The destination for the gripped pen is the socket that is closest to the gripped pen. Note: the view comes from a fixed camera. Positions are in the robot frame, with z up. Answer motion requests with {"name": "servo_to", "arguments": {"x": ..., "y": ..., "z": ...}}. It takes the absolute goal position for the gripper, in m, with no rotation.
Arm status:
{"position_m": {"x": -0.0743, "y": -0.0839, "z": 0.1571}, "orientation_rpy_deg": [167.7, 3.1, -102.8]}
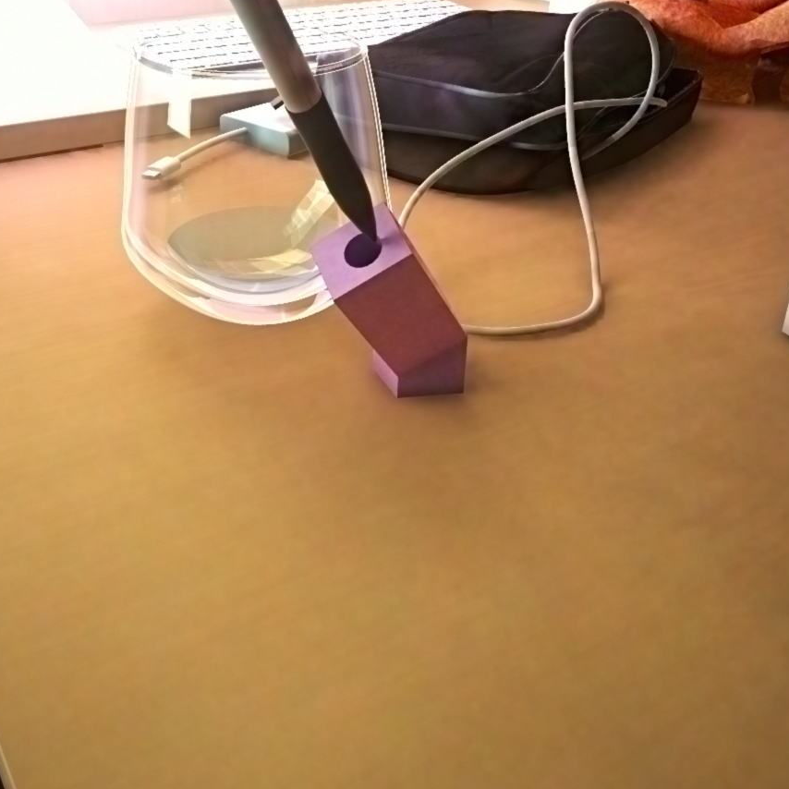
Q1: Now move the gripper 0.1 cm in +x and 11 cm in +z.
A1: {"name": "servo_to", "arguments": {"x": -0.0733, "y": -0.0839, "z": 0.2671}}
